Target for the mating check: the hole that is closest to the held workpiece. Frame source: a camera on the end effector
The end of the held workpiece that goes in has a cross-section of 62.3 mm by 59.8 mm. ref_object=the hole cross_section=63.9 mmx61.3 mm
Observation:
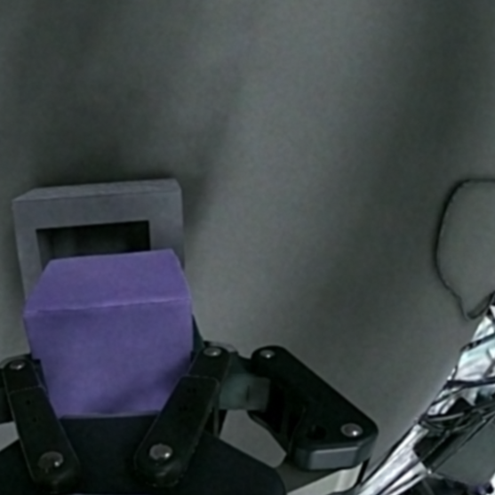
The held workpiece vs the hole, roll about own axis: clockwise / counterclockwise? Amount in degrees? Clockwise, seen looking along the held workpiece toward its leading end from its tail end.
clockwise, 0.1°
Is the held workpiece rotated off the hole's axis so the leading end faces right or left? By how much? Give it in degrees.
left, 4.8°
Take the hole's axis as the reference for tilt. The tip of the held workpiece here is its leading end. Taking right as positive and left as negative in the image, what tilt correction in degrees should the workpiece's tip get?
4.8°
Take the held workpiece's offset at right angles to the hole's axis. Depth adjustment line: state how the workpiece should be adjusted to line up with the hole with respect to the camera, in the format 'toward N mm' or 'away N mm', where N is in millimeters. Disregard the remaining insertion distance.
toward 4.2 mm
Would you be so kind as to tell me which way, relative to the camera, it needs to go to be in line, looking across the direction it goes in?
Toward the camera
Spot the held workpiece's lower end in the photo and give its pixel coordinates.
(115, 305)
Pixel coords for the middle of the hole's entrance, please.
(97, 276)
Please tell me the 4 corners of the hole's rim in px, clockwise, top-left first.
(35, 226), (148, 220), (154, 321), (49, 324)
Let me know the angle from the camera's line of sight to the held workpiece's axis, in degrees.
26.3°
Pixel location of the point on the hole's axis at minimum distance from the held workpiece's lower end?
(91, 292)
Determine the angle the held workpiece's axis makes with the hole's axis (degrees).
4.8°
